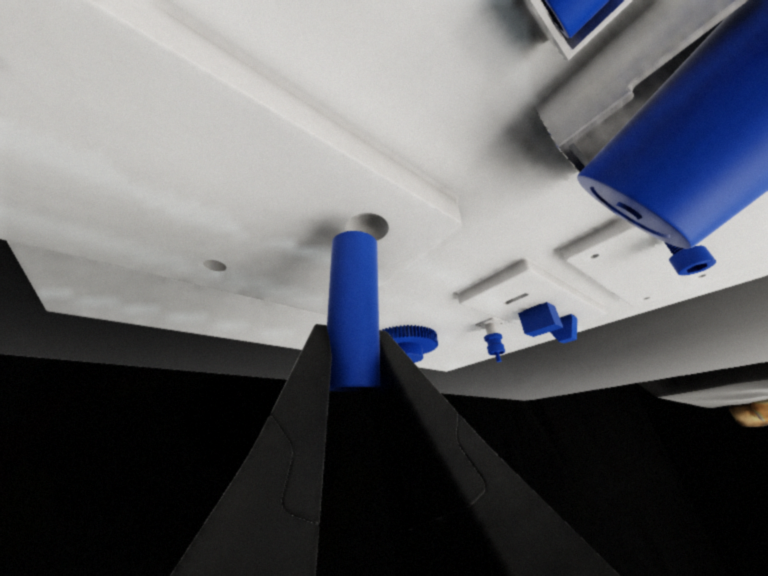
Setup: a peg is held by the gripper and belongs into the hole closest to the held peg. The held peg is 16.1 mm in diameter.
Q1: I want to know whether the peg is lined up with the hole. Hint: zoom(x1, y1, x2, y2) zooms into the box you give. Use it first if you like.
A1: zoom(200, 140, 530, 470)
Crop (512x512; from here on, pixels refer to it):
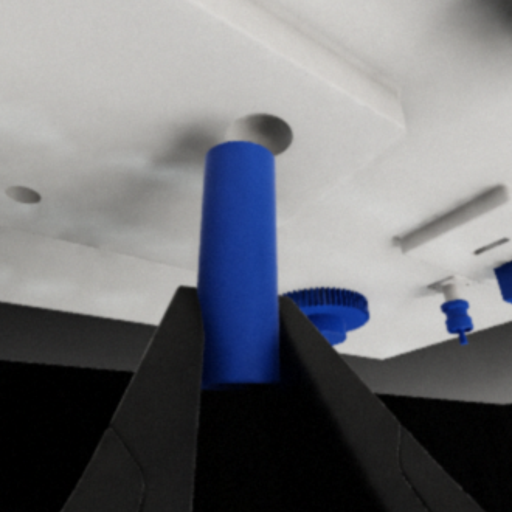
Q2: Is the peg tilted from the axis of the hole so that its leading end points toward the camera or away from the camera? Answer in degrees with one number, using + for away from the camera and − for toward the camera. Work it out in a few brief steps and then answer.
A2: Leading end at [240, 160]
30 mm back along its center line: [237, 286]
If it were straight, that would be at [240, 281]
The difference has a component of 5.6 px away from the camera
At about 1.99 px/mm, that's 5.6 / 1.99 = 2.8 mm
Its back end leans asin(2.8 / 30) = 5° that way, so its leading end points toward the camera
Answer: -5
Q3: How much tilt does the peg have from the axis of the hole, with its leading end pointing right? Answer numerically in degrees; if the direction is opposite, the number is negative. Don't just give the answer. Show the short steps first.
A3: Leading end at [240, 160]
30 mm back along its center line: [237, 286]
If it were straight, that would be at [240, 281]
The difference has a component of 2.9 px left
At about 5.08 px/mm, that's 2.9 / 5.08 = 0.6 mm
Its back end leans asin(0.6 / 30) = 1° that way, so its leading end points right
Answer: 1
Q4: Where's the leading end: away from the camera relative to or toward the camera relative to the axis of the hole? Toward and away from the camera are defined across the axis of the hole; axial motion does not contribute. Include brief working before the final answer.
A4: Leading end at [240, 160], hole at [259, 138]
Gap along the axis ≈ 12.0 mm
Pushed straight in, it lands at [240, 121]
Its miss has a component of 16.5 px toward the camera
Scale that way ≈ 2.8 px/mm
Offset = 16.5 / 2.8 = 5.9 mm
Answer: Toward
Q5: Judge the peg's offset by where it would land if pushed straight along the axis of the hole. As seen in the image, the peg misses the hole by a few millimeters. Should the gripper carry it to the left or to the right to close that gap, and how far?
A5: To the right, 4.7 mm
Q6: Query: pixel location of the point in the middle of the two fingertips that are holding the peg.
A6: [236, 300]
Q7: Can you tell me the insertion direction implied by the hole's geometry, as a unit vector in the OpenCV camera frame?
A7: [-0.05, -0.87, 0.50]
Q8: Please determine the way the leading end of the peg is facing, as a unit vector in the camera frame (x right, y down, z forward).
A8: [-0.03, -0.91, 0.42]
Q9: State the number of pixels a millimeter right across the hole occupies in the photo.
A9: 3.9
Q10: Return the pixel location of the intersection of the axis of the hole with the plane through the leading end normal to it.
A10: [260, 175]
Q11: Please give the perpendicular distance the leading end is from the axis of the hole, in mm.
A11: 7.5 mm
